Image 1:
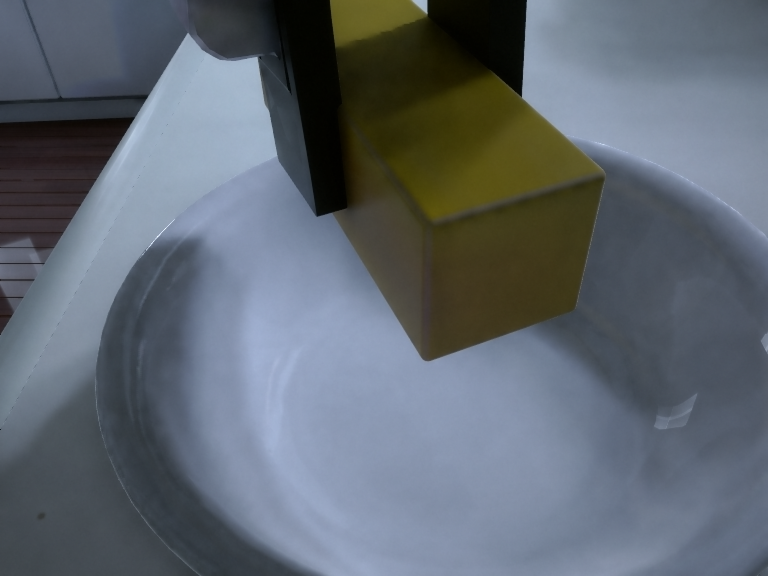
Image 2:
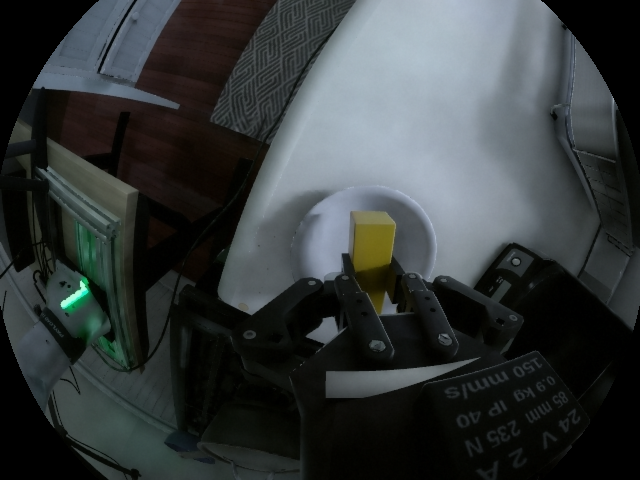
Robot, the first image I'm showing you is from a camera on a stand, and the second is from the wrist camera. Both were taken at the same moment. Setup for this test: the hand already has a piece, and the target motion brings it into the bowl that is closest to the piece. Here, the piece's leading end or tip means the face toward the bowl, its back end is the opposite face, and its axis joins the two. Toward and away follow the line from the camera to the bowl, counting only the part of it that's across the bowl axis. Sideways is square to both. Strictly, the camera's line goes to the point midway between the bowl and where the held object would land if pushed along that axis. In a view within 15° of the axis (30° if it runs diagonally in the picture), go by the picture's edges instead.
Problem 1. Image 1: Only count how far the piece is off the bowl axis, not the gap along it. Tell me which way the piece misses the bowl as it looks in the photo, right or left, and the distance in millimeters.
Left, 11.3 millimeters

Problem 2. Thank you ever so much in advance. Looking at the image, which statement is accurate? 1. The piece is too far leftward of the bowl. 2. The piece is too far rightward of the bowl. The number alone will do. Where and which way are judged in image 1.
1

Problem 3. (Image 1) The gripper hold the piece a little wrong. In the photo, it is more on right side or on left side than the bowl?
Left side

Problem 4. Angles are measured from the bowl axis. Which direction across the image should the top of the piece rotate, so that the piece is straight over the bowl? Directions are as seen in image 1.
Left

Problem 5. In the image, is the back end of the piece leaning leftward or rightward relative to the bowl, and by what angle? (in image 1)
Rightward, 2°

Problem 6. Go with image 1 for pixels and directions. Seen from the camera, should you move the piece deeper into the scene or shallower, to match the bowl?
Shallower

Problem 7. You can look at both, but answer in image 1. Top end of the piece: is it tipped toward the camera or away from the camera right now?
toward

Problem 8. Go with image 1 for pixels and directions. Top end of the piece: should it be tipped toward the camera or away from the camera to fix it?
away

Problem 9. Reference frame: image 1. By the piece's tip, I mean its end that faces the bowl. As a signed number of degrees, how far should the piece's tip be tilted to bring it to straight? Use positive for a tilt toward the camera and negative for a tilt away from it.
+2°
